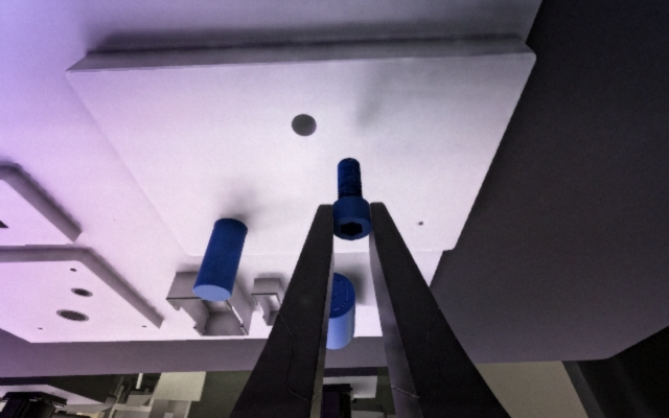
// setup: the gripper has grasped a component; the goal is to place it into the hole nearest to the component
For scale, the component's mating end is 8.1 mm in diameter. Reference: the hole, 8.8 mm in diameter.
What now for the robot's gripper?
Tilt the component's back end 3 deg nearer to the camera, pivoting on its leading end. Shift the component 16.4 mm to the left and 8.1 mm nearer to the camera. Then guide it straight in.
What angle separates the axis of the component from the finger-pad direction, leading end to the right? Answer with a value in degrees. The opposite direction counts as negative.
+1
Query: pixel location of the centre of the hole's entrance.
(304, 125)
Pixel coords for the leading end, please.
(348, 165)
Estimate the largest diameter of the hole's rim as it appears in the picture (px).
25
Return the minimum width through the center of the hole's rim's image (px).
21
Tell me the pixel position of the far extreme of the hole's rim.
(304, 136)
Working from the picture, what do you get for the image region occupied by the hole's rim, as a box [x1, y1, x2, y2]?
[291, 114, 316, 135]
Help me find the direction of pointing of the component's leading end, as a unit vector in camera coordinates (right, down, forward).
[-0.01, -0.77, 0.64]
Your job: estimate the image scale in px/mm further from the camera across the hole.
2.4
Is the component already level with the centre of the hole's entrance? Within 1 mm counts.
no
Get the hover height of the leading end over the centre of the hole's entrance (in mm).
12.3
